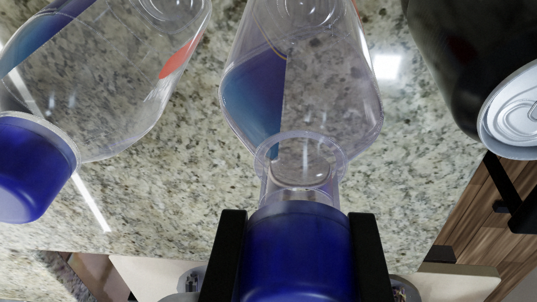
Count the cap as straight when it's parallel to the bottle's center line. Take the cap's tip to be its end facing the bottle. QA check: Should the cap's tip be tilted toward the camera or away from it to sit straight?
The tip should be tilted 4° away from the camera.
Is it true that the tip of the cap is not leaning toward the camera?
No
